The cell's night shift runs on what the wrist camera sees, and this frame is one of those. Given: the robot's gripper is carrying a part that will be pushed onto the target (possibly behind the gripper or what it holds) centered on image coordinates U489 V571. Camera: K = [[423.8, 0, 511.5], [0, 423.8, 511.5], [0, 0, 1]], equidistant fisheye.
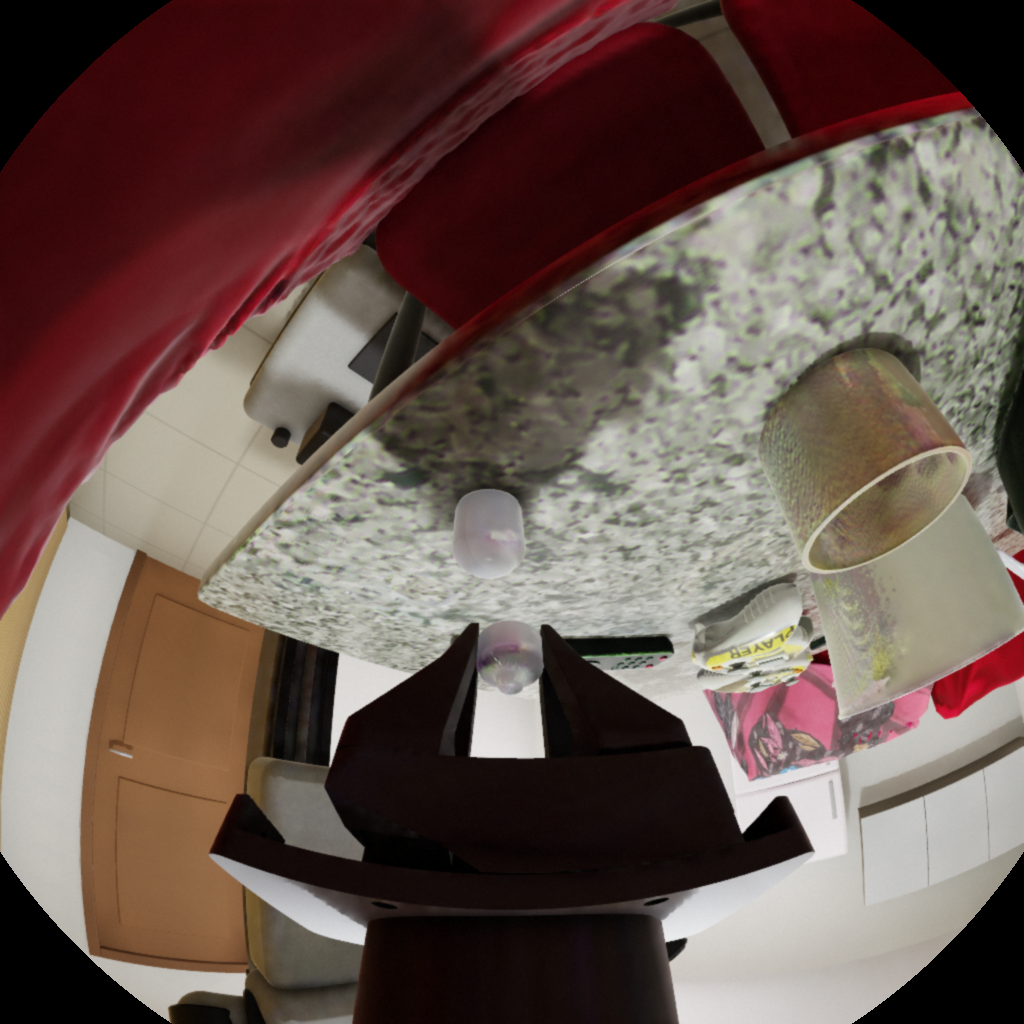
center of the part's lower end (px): [509, 642]
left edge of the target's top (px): [467, 571]
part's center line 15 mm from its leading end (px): [510, 674]
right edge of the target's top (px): [510, 570]
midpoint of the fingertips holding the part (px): [509, 637]
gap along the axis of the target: 31.1 mm
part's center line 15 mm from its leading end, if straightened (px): [511, 684]
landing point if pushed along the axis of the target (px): [506, 564]
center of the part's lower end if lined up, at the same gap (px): [490, 647]

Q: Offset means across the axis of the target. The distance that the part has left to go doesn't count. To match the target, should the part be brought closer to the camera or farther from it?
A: Farther

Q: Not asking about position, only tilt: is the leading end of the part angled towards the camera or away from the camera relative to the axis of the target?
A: away

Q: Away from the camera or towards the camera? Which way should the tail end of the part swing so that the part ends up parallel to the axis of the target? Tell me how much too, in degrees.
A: 27 degrees away

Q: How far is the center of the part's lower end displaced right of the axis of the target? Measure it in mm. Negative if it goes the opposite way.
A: 6.9

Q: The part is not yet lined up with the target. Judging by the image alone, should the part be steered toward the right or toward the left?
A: Toward the left
